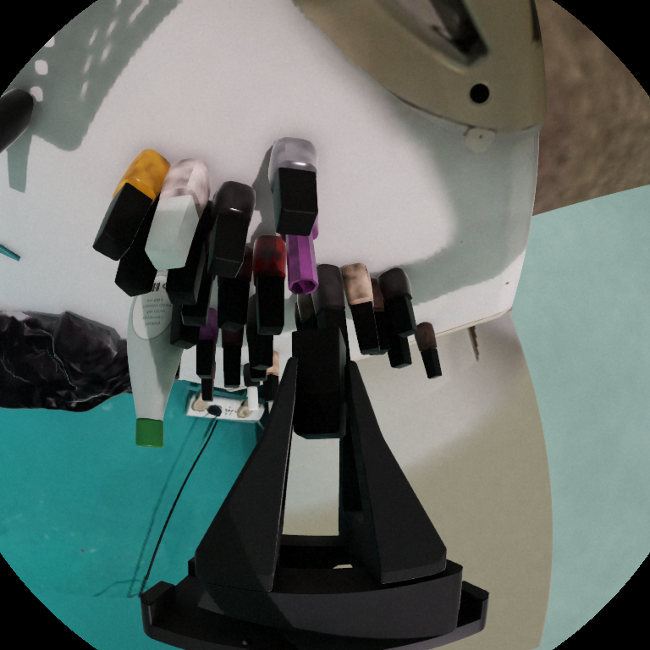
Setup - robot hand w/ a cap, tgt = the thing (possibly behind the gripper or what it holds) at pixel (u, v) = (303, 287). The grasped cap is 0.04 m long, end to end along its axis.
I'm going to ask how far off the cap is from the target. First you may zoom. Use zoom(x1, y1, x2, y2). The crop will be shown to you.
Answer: zoom(160, 190, 450, 480)
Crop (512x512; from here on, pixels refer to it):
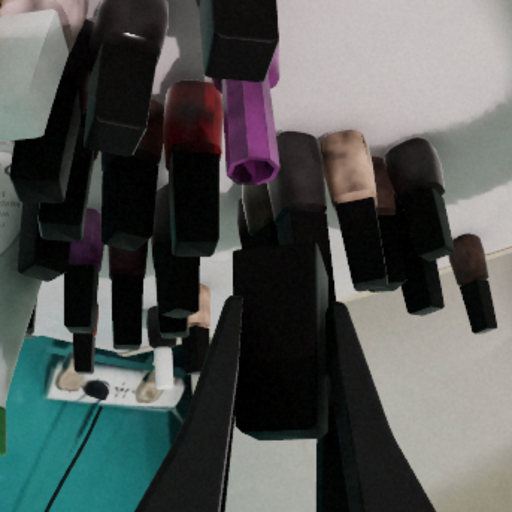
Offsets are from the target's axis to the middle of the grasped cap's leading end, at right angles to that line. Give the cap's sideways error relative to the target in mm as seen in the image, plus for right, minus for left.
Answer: +5 mm
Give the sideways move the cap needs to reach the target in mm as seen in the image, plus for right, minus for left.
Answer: -5 mm
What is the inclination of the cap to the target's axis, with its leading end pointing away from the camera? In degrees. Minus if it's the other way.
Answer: 6.8
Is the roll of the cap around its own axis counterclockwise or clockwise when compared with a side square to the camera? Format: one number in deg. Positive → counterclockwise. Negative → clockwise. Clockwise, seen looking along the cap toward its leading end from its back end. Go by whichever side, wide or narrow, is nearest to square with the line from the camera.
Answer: 12.6
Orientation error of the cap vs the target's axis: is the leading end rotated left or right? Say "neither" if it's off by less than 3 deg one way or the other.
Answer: Right
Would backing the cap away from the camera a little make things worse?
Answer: No
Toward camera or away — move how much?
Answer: 6 mm away from the camera.
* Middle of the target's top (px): (252, 171)
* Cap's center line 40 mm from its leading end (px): (283, 435)
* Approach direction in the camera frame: [-0.12, -0.90, 0.42]
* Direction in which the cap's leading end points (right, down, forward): [-0.01, -0.85, 0.52]
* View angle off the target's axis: 56.9 deg
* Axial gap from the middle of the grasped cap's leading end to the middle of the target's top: 32 mm
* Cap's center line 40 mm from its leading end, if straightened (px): (302, 436)
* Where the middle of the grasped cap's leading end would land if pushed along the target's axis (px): (269, 156)
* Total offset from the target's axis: 8 mm
